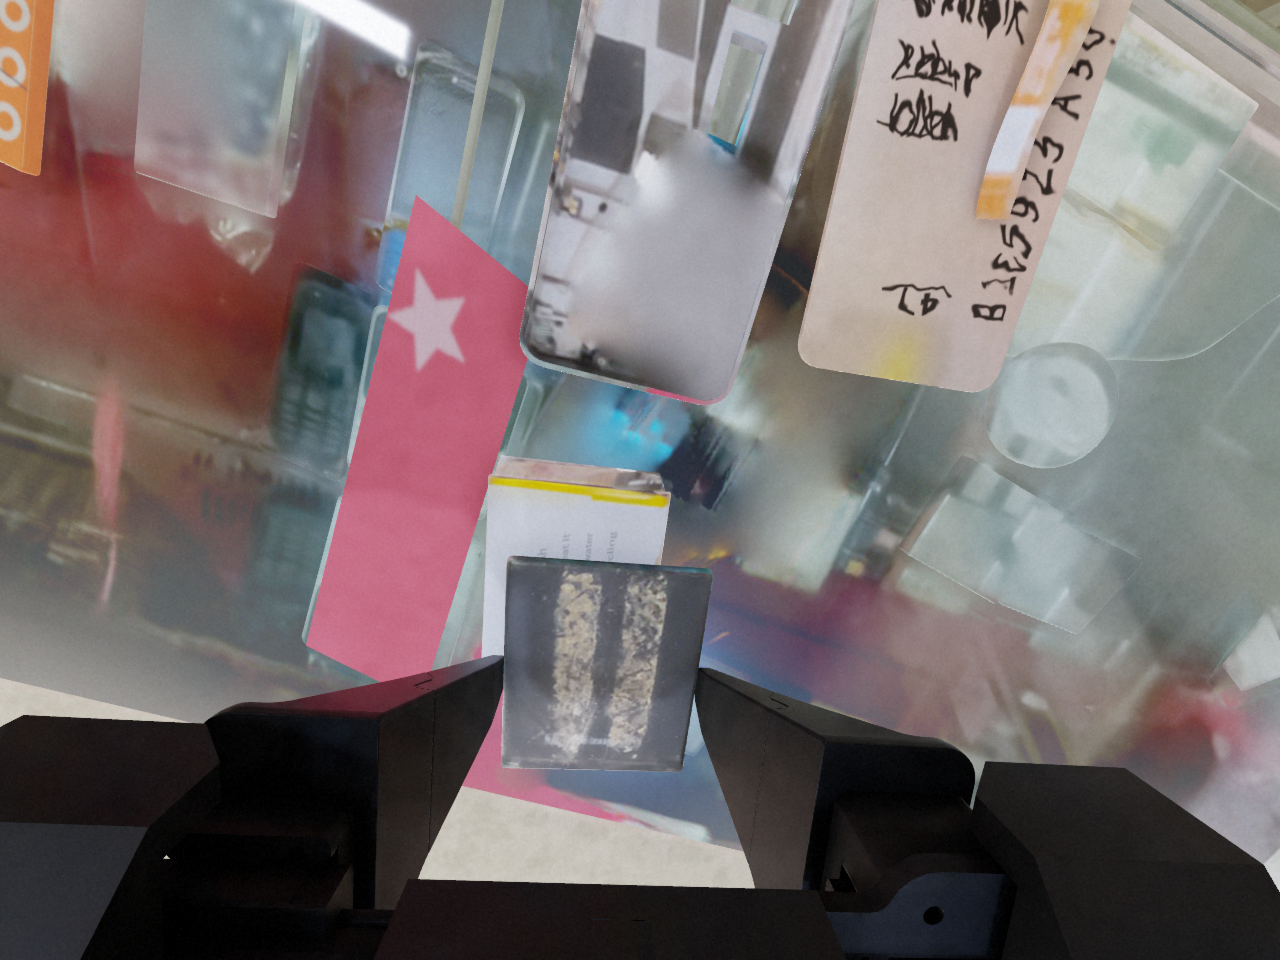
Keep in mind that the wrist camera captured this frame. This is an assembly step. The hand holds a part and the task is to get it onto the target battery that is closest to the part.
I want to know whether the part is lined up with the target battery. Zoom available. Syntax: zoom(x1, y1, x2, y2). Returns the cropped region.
zoom(300, 370, 780, 850)
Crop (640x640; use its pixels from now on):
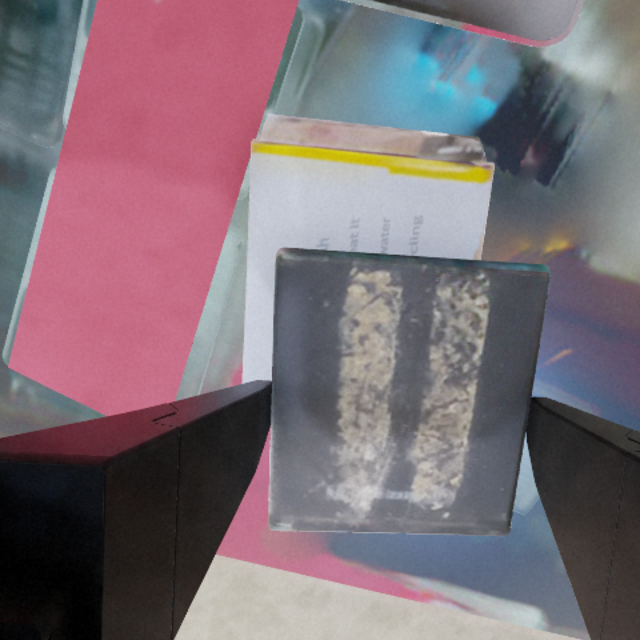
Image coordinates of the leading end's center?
[402, 396]
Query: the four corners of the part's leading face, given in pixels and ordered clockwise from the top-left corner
[277, 244], [549, 261], [507, 523], [270, 518]
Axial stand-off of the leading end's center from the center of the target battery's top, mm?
22.8 mm
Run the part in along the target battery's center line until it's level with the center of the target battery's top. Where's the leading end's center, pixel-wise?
[403, 340]
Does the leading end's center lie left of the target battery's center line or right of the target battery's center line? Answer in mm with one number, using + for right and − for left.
12.3
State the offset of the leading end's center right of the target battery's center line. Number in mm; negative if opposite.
12.3
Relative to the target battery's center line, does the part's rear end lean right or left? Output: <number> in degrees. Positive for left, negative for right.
0
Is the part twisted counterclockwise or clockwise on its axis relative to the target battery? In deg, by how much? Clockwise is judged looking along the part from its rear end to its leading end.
1° counterclockwise
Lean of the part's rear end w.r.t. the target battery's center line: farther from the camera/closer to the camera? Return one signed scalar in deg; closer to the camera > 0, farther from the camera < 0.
1
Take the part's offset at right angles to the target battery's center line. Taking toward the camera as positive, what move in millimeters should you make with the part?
11.4 mm
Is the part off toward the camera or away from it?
away
